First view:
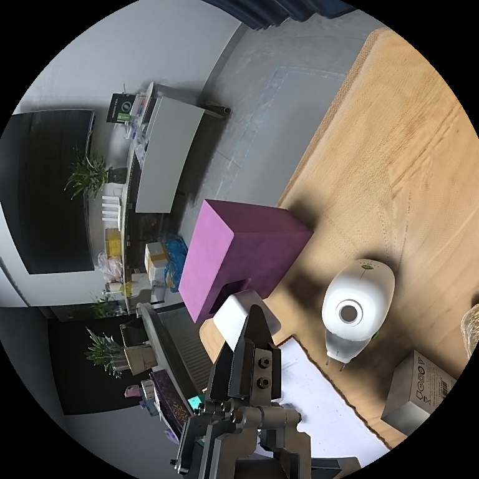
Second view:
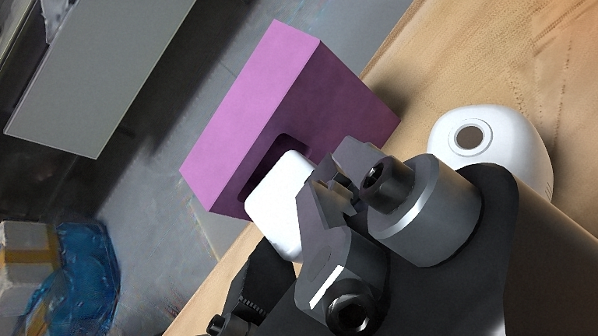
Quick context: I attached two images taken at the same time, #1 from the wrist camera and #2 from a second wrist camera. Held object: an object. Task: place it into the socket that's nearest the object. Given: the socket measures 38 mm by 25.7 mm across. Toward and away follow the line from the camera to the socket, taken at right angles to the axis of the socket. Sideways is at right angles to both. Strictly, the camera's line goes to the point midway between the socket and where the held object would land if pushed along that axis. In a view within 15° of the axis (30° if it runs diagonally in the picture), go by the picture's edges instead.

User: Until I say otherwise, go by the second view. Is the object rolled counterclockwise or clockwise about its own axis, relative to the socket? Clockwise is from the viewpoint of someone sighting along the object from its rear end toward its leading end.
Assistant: Clockwise

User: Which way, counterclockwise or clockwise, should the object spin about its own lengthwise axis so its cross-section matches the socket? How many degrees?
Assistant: Counterclockwise, 5.9°

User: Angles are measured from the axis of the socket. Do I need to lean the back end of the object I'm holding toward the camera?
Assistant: Yes.

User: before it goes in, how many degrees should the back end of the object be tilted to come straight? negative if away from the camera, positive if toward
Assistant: +3.7°

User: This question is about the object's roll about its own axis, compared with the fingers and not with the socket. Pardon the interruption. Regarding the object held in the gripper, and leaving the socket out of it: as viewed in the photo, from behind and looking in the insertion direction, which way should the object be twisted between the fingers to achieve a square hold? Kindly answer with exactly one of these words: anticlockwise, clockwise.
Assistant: anticlockwise

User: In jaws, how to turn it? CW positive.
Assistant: -6.7°

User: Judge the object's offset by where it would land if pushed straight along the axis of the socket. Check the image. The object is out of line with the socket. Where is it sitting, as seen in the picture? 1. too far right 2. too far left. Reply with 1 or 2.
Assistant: 2

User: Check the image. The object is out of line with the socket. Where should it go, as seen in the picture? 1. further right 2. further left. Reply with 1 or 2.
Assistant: 1
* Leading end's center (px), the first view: [230, 302]
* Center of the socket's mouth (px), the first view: [229, 297]
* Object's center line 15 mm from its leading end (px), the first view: [242, 319]
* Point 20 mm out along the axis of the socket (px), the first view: [244, 318]
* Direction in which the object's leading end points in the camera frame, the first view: [-0.56, -0.64, 0.53]
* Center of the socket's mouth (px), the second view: [276, 173]
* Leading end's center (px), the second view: [277, 181]
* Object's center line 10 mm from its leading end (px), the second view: [289, 194]
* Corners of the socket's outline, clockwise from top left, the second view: [281, 130], [314, 149], [271, 210], [234, 200]
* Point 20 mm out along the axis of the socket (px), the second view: [300, 197]
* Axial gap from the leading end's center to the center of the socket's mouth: 4 mm
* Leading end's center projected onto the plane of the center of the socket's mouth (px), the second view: [273, 177]
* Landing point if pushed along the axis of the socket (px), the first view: [228, 299]

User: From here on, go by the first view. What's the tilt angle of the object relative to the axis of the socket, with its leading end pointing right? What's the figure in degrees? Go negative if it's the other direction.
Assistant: -1.0
